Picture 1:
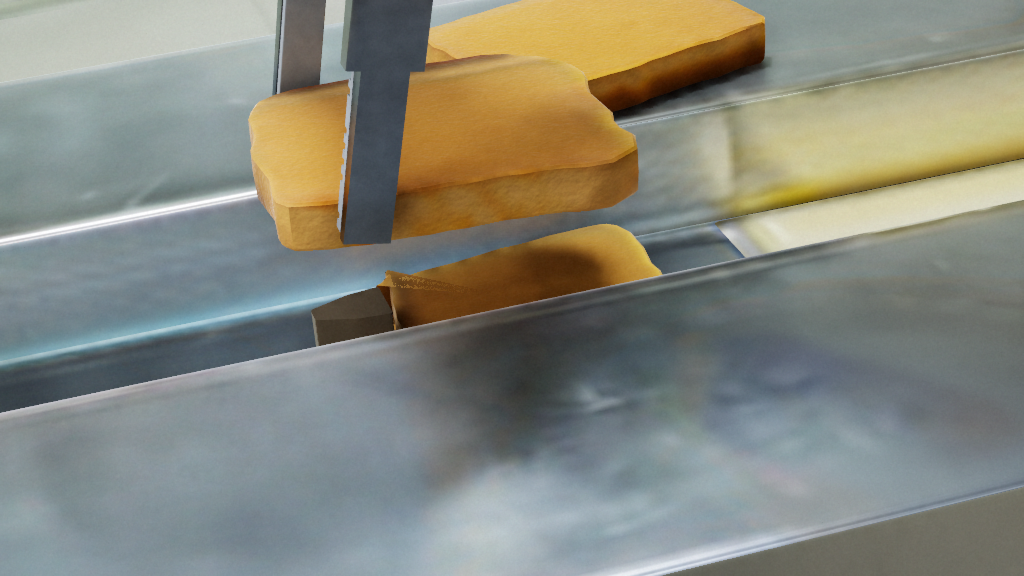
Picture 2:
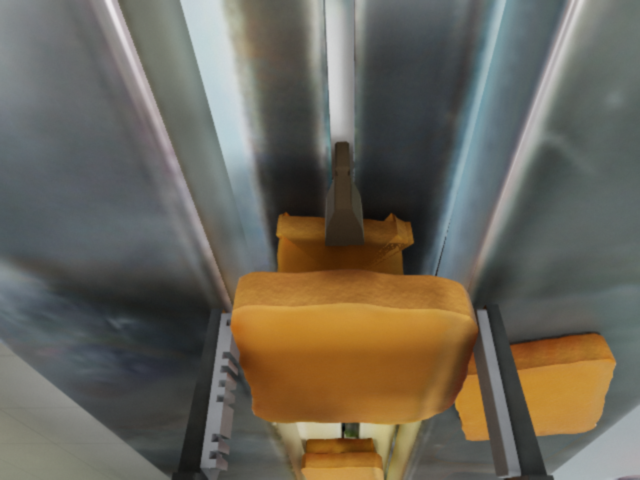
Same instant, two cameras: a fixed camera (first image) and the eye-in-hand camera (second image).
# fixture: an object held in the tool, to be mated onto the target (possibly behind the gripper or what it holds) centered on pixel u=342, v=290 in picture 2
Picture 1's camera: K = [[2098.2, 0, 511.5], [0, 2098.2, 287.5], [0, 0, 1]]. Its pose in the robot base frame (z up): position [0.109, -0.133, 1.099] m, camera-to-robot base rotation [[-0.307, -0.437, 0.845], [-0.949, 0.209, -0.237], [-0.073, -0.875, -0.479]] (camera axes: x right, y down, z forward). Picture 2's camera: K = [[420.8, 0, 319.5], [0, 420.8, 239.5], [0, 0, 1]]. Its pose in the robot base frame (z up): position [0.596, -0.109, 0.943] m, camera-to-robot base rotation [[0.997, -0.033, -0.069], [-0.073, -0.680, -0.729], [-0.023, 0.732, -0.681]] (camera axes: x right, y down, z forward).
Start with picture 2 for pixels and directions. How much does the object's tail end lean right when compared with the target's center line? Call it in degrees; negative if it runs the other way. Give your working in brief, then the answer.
Leading end at (352, 344)
10 mm back along its center line: (352, 370)
If it were straight, that would be at (352, 369)
The difference has a component of 0.1 px right
At about 2.8 px/mm, that's 0.1 / 2.8 = 0.0 mm
Its tail end leans asin(0.0 / 10) = 0° that way
Answer: 0

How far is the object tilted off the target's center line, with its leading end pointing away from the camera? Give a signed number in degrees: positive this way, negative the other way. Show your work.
If it were straight, the object would be seen about 61° from end-on
It's seen about 62° from end-on
Its tail end leans 62 - 61 = 1° away from the camera, so its leading end points toward the camera
Answer: -1

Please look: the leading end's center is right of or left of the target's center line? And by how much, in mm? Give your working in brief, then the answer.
Leading end at (352, 344), target at (342, 290)
Gap along the axis ≈ 41.3 mm
Pushed straight on, it lands at (349, 260)
Its miss has a component of 7.3 px right
Scale that way ≈ 2.18 px/mm
Offset = 7.3 / 2.18 = 3.3 mm
Answer: right, 3.3 mm

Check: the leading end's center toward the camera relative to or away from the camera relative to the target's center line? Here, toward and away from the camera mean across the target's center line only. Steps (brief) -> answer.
Picture 2: leading end at (352, 344), target at (342, 290)
Picture 1: leading end at (433, 168), target at (528, 294)
Let g be the gap along the axis, d the offset away from picture 2's camera, and s the offset to the right in picture 2
s ≈ 3.3 mm
In picture 2 it looks 20.4 mm out along the axis: 0.81 g + 0.59 d - 0.01 s = 20.4
In picture 1 it looks -22.2 mm across the axis (right is positive): 0.96 d - 0.27 s = -22.2
Solving: g = 41.4 mm, d = -22.2 mm
Answer: toward
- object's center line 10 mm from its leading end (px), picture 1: (431, 133)
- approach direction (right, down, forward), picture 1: [0.07, 0.87, 0.48]
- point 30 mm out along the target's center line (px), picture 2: (343, 346)
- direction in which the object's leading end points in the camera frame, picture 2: [0.02, -0.74, 0.67]
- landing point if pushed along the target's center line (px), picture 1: (447, 305)

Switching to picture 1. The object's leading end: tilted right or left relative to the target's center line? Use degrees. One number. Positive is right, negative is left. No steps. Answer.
-1
